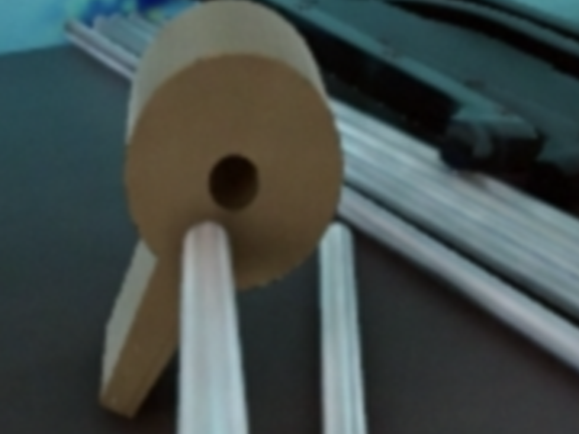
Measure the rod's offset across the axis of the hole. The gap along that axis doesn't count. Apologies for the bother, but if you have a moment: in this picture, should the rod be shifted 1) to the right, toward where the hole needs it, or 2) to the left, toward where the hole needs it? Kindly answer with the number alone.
1
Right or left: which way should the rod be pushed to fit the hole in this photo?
It should be pushed to the right.
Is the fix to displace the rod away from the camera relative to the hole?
No
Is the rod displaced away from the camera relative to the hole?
Yes
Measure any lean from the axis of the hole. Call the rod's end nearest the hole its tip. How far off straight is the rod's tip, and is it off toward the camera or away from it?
7°, away from the camera
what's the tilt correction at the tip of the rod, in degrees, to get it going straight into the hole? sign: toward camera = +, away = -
+7°
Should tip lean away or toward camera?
toward
